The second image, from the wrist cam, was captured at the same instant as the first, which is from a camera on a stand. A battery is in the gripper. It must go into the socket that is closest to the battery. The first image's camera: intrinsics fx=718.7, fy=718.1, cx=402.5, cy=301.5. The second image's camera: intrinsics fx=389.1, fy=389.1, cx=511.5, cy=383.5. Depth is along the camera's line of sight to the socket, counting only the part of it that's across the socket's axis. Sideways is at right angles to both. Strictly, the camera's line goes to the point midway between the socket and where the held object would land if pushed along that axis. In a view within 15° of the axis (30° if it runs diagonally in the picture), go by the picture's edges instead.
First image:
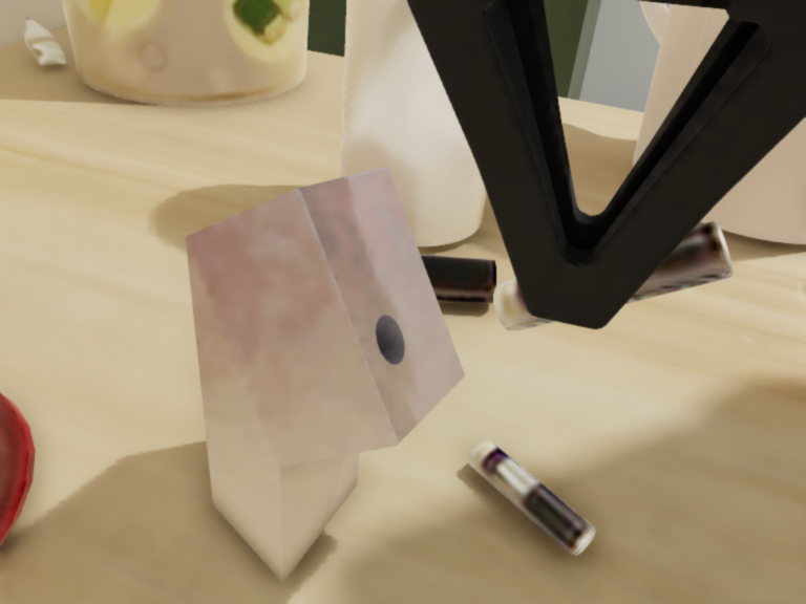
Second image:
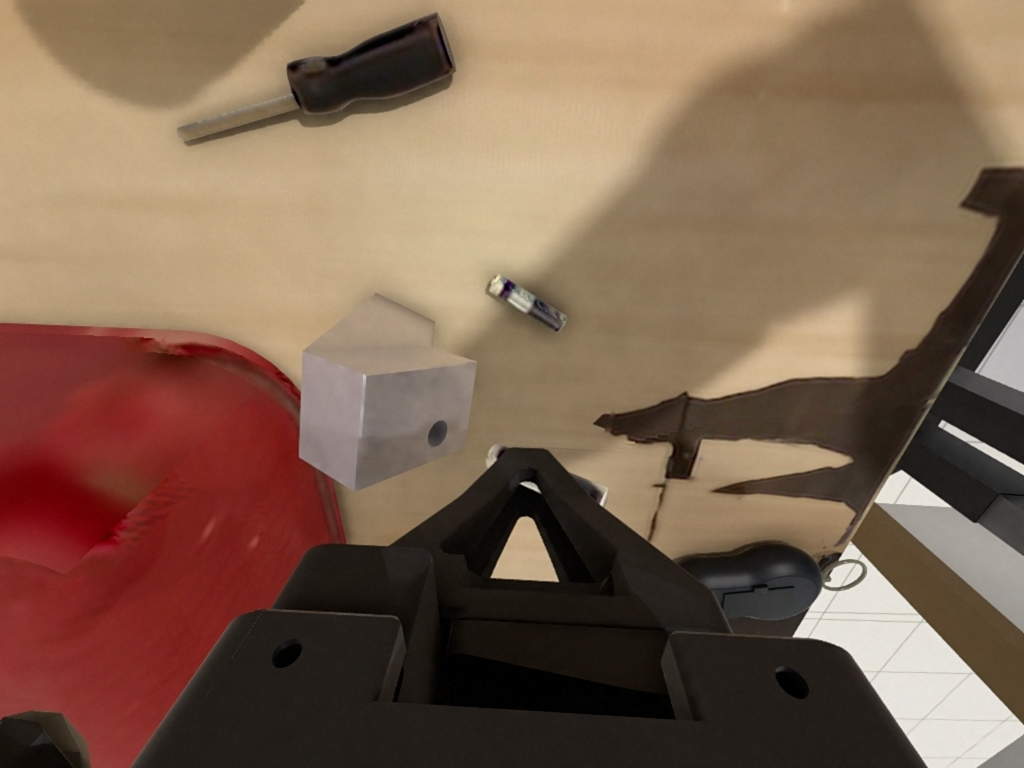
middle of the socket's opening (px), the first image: (390, 339)
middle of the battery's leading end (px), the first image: (499, 309)
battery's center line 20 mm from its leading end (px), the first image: (593, 284)
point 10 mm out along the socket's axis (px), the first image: (428, 329)
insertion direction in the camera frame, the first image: [-0.83, 0.25, 0.49]
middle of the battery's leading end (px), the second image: (491, 454)
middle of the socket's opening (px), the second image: (437, 433)
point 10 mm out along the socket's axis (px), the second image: (456, 441)
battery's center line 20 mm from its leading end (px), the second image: (537, 475)
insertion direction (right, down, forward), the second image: [-0.83, -0.26, 0.49]
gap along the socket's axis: 27 mm
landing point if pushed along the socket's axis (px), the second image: (438, 431)
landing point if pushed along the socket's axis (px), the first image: (392, 339)

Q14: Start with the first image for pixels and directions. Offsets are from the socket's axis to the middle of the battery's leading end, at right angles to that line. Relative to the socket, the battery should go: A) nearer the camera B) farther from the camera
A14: A

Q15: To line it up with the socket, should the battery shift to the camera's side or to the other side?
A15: the camera's side
